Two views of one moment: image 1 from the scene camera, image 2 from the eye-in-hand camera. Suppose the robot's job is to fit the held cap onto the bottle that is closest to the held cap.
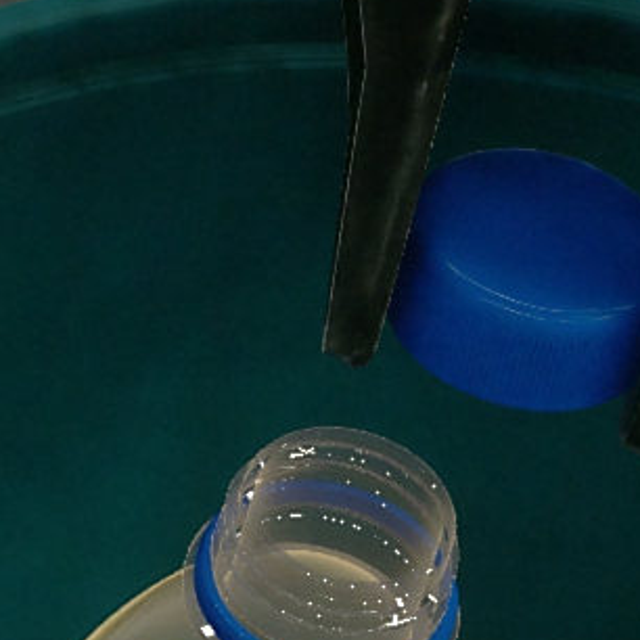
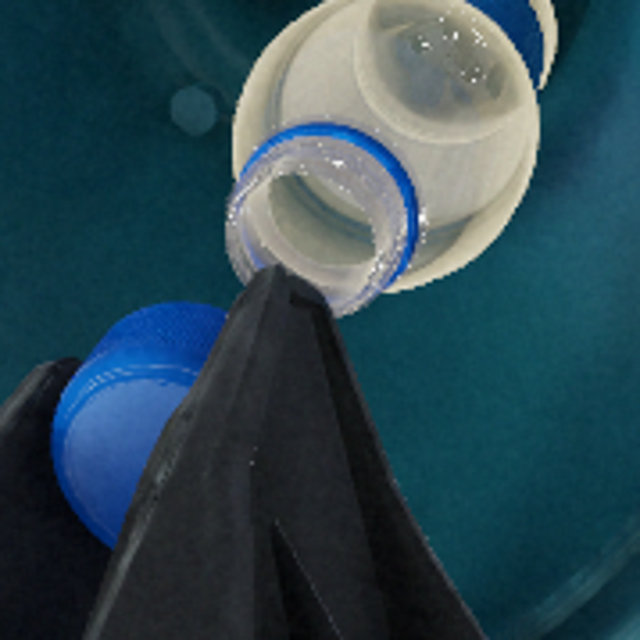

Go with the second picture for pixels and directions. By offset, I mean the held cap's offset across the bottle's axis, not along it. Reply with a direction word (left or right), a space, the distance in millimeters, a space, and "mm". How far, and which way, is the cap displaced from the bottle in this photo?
left 6.2 mm

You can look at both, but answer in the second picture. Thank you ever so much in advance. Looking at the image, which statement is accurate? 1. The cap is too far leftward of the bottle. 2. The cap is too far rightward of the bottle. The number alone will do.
1

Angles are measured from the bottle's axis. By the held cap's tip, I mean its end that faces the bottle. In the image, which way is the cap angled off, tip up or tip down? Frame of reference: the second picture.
Tip up

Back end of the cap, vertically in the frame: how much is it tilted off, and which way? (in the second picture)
3°, down

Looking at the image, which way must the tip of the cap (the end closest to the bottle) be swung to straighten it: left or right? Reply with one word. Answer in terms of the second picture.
right

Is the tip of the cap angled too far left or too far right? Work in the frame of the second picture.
Too far left

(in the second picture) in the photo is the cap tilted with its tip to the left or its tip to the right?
left

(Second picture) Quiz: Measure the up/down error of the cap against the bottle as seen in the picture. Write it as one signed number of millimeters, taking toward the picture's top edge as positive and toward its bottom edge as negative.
-12.9 mm

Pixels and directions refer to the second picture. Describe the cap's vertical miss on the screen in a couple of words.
Too far down

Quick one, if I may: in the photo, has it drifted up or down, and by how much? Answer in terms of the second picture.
Down, 12.9 mm
